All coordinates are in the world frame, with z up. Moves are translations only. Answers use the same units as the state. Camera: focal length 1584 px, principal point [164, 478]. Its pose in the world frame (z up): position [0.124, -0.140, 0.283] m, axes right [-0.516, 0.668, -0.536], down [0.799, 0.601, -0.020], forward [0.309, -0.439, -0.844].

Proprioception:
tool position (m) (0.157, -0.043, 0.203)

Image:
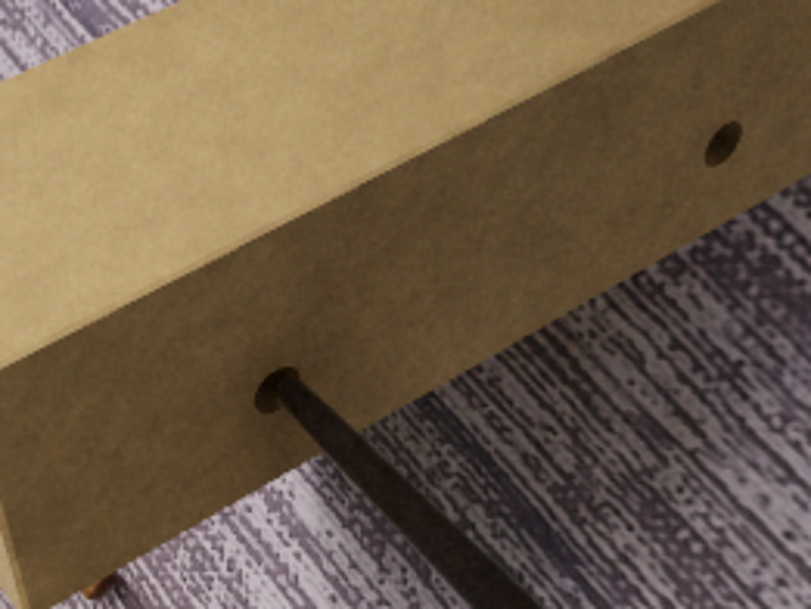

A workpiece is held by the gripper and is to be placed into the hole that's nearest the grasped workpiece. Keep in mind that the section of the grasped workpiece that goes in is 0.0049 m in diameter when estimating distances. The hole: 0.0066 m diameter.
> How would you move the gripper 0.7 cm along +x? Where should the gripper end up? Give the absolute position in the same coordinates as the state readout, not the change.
(0.164, -0.043, 0.203)
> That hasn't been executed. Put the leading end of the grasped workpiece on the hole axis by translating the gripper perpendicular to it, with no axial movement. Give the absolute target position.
(0.158, -0.043, 0.203)
